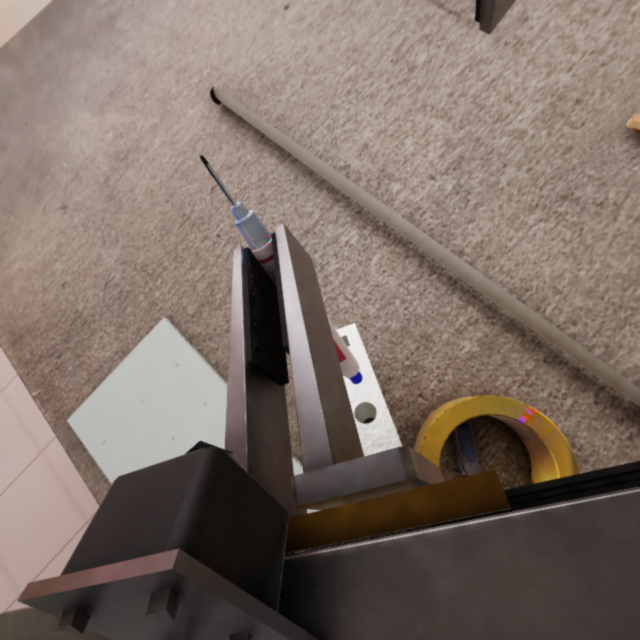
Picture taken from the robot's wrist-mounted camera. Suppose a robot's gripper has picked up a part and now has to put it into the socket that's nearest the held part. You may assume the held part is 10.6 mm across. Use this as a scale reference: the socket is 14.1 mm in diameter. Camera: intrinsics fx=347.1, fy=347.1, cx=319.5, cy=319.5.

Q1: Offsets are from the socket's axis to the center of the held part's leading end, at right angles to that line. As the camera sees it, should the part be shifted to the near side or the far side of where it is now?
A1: the near side
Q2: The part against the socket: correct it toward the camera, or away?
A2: toward the camera
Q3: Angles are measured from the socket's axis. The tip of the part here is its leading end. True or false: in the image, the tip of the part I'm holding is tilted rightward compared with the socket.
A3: True
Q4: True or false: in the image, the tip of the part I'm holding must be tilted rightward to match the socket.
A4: False
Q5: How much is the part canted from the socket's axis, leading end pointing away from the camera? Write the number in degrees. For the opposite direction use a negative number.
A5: -16
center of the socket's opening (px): (365, 412)
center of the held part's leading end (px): (357, 379)
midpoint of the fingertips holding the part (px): (274, 256)
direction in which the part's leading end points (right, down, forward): [0.47, 0.68, 0.56]
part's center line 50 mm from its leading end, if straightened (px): (337, 326)
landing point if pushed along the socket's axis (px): (368, 408)
